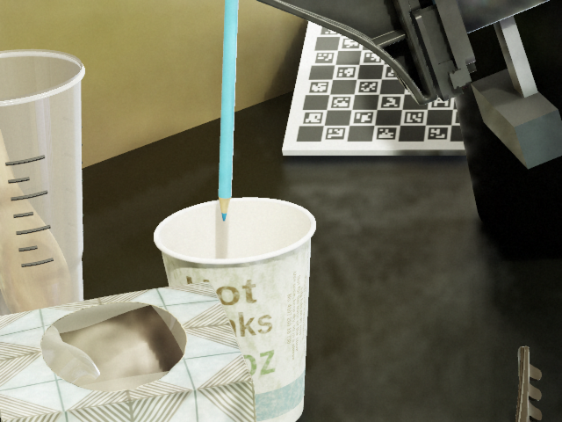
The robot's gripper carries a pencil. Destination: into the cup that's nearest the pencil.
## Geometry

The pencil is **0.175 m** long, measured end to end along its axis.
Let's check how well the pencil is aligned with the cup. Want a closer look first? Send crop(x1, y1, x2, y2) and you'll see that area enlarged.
crop(60, 90, 370, 400)
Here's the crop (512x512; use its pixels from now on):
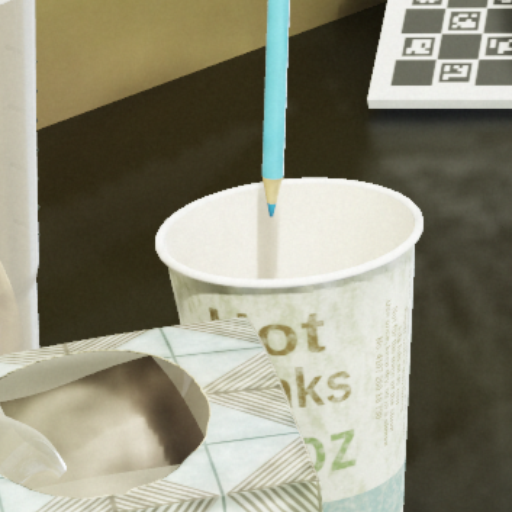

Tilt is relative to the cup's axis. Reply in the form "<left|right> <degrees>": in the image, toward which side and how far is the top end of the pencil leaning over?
right 7

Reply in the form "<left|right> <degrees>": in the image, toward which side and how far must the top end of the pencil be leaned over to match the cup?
left 7
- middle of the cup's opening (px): (289, 227)
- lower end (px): (271, 217)
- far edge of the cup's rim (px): (284, 180)
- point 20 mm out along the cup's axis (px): (284, 171)
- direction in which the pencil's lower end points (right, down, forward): [-0.04, 0.94, 0.35]
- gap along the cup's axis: 4.7 mm
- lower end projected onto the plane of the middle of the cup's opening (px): (272, 230)
